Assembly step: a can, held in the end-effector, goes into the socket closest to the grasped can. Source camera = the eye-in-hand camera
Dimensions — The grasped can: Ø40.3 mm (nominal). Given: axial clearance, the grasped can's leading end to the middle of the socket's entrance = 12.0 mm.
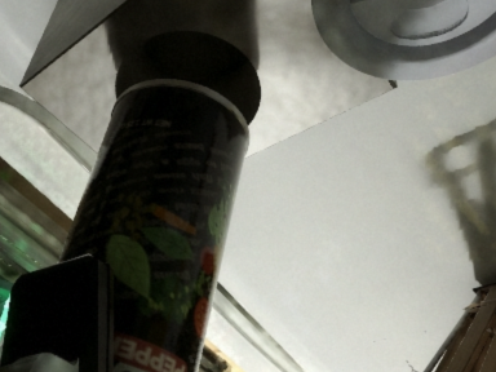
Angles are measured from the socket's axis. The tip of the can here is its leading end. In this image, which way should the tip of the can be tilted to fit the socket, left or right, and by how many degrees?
Left, 5 degrees

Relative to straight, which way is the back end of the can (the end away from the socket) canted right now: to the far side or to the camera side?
Far side

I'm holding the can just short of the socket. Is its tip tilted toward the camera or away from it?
Toward the camera.

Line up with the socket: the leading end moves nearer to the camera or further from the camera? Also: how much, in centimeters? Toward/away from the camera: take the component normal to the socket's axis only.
nearer, 0.25 cm

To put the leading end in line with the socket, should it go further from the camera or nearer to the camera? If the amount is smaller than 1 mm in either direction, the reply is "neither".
nearer
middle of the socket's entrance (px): (186, 96)
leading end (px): (179, 129)
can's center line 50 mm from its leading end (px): (134, 284)
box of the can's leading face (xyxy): [112, 77, 249, 171]
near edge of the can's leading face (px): (186, 79)
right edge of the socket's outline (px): (259, 107)
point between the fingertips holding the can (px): (113, 312)
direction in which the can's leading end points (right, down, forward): [0.27, -0.85, 0.45]
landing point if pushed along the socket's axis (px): (184, 102)
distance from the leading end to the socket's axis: 0.25 cm
